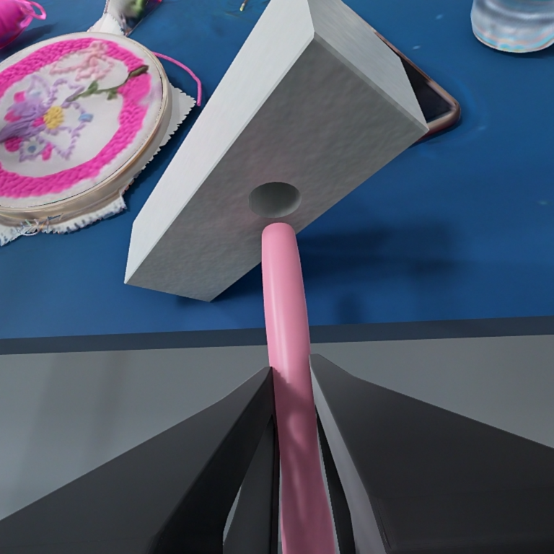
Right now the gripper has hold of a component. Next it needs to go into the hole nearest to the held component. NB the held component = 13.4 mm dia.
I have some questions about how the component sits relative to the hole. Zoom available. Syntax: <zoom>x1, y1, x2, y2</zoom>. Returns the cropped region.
<zoom>140, 100, 400, 360</zoom>
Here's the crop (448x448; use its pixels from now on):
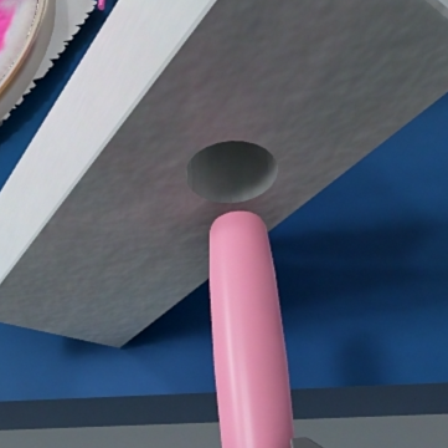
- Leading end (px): (237, 225)
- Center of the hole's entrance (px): (231, 174)
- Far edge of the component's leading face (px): (238, 239)
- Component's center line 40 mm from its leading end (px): (255, 415)
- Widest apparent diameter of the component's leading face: 57 px
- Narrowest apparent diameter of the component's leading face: 30 px
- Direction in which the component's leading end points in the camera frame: [-0.08, -0.91, 0.41]
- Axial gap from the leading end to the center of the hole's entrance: 4 mm
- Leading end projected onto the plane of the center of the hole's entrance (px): (236, 209)
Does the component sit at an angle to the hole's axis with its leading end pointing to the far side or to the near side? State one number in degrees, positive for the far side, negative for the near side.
-4
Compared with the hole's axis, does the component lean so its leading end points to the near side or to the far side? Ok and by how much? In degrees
Near side, 4°
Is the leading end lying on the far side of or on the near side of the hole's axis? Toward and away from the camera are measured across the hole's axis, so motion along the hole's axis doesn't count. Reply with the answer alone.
Far side
